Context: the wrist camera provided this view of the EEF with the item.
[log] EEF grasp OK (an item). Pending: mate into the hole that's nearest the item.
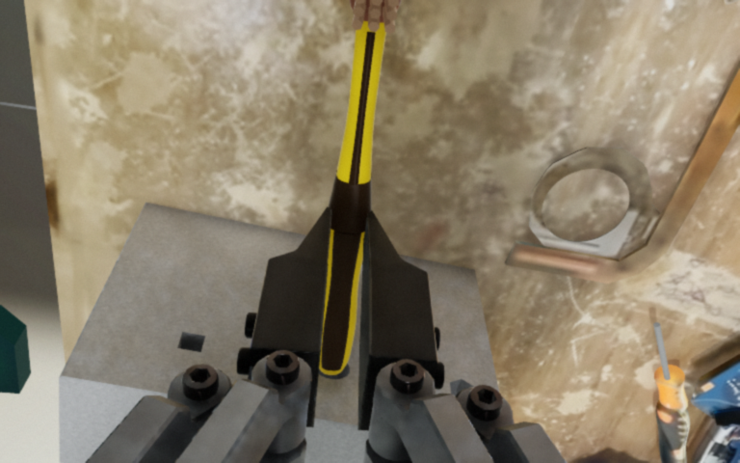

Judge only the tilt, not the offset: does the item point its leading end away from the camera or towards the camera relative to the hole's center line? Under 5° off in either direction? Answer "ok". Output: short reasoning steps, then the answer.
If it were straight, the item would be seen about 44° from end-on
It's seen about 36° from end-on
Its rear end leans 44 - 36 = 8° towards the camera, so its leading end points away from the camera
Answer: away
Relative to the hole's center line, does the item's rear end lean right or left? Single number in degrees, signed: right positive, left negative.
-6
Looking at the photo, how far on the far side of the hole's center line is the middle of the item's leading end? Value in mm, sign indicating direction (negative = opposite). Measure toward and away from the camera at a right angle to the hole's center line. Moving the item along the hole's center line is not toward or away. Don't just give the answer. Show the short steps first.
Leading end at (330, 371), hole at (331, 366)
Gap along the axis ≈ 1.3 mm
Pushed straight in, it lands at (329, 374)
Its miss has a component of 7.9 px towards the camera
Scale that way ≈ 2.27 px/mm
Offset = 7.9 / 2.27 = 3.5 mm
Answer: -3.5
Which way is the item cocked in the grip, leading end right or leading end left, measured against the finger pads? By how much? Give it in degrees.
0°
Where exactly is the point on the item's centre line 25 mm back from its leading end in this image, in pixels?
(336, 321)
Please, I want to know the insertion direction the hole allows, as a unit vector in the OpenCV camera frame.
[-0.25, 0.79, 0.56]
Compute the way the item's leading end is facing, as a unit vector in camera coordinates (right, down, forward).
[-0.11, 0.73, 0.68]
